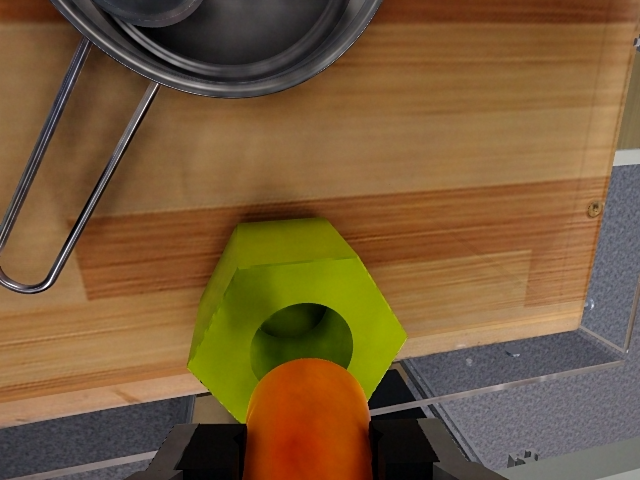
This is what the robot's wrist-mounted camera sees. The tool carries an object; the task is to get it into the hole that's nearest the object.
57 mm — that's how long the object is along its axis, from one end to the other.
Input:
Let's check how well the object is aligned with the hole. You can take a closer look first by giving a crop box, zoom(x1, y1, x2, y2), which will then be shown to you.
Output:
zoom(140, 150, 470, 480)
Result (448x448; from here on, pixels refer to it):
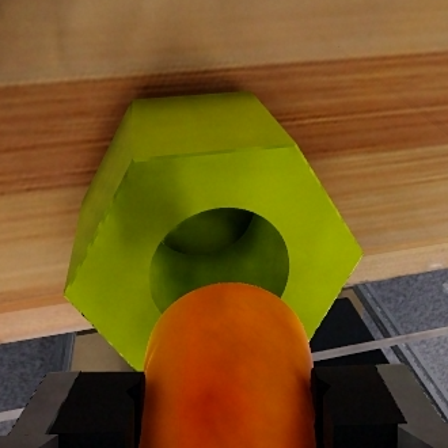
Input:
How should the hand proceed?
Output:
Swing the object's rear end 8 degrees right and 9 degrees farther from the camera, pivoting on its leading end. Shift the object 2.7 mm right and 5.0 mm closer to the camera. Then slide it straight in.
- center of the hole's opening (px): (222, 274)
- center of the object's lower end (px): (230, 358)
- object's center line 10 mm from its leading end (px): (230, 396)
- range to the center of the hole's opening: 11.9 cm
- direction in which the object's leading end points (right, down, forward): [-0.04, -0.20, 0.98]
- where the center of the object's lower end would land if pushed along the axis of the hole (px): (215, 296)
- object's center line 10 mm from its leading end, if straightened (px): (240, 400)
